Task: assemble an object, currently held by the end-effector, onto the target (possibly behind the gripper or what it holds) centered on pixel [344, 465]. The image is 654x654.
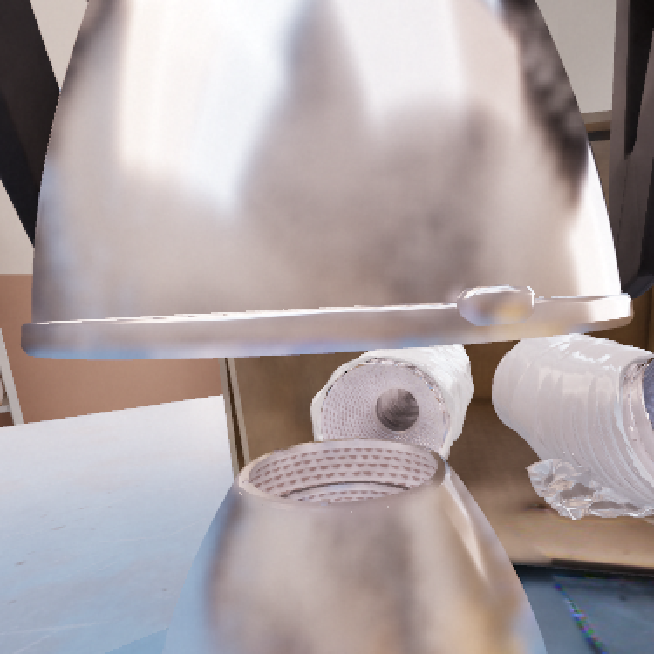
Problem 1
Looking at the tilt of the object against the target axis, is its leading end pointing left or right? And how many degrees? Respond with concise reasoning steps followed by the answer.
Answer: Leading end at (339, 330)
30 mm back along its center line: (322, 73)
If it were straight, that would be at (324, 71)
The difference has a component of 2.3 px left
At about 8.4 px/mm, that's 2.3 / 8.4 = 0.3 mm
Its top leans asin(0.3 / 30) = 1° that way, so its leading end points right
So: right, 1°
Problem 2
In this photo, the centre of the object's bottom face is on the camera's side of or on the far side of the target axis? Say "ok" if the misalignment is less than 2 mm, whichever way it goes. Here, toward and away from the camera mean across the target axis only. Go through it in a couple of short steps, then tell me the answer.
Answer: Leading end at (339, 330), target at (344, 465)
Gap along the axis ≈ 20.4 mm
Pushed straight on, it lands at (347, 471)
Its miss has a component of 6.1 px towards the camera
Scale that way ≈ 2.14 px/mm
Offset = 6.1 / 2.14 = 2.9 mm
So: camera's side
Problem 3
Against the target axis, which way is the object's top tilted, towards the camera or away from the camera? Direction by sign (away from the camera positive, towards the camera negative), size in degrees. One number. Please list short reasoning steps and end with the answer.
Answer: If it were straight, the object would be seen about 87° from end-on
It's seen about 88° from end-on
Its top leans 88 - 87 = 1° away from the camera, so its leading end points towards the camera
So: 1
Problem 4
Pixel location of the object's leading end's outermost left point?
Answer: (68, 344)
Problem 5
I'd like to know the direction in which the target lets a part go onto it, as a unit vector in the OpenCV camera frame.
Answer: [0.04, 0.96, 0.28]
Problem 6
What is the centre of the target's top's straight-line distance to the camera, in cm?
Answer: 7.6 cm
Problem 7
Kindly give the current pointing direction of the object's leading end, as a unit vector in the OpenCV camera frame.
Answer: [0.05, 0.96, 0.27]
